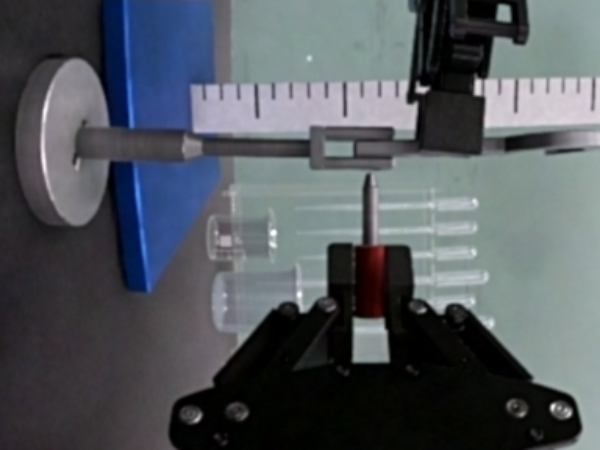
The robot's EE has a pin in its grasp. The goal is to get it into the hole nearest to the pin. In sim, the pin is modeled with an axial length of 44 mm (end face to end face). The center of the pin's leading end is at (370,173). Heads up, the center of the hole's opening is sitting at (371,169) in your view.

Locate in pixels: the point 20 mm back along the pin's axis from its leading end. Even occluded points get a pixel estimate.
(370,239)
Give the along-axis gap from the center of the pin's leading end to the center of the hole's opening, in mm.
1.5
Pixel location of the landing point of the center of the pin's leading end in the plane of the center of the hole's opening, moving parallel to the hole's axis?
(370,168)
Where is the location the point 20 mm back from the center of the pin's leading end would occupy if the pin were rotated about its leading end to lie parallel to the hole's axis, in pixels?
(370,239)
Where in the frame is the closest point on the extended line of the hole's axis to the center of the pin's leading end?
(371,174)
